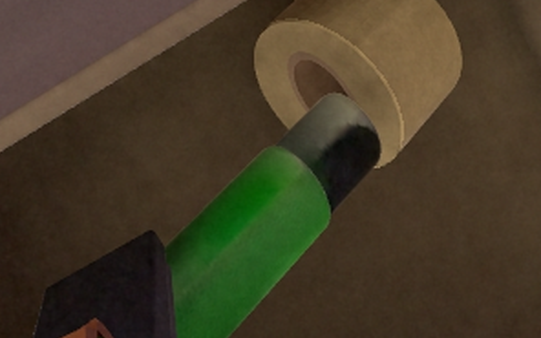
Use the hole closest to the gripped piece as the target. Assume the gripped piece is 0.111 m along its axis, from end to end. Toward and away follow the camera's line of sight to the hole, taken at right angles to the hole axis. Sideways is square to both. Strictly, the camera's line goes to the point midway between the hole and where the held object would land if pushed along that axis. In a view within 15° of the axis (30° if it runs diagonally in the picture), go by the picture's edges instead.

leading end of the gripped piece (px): (355, 125)
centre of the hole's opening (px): (324, 97)
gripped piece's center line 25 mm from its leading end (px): (283, 201)
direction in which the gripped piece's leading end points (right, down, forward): [0.60, -0.50, 0.62]
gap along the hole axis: 13.9 mm
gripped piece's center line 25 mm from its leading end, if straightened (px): (285, 201)
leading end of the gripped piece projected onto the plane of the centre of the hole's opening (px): (390, 87)

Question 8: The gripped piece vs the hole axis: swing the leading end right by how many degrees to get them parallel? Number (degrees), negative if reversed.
-1.0

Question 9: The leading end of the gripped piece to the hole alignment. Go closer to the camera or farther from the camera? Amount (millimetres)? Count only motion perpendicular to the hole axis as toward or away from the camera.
20.3 mm farther

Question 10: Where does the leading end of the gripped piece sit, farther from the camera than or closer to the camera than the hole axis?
closer
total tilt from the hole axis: 1.3°
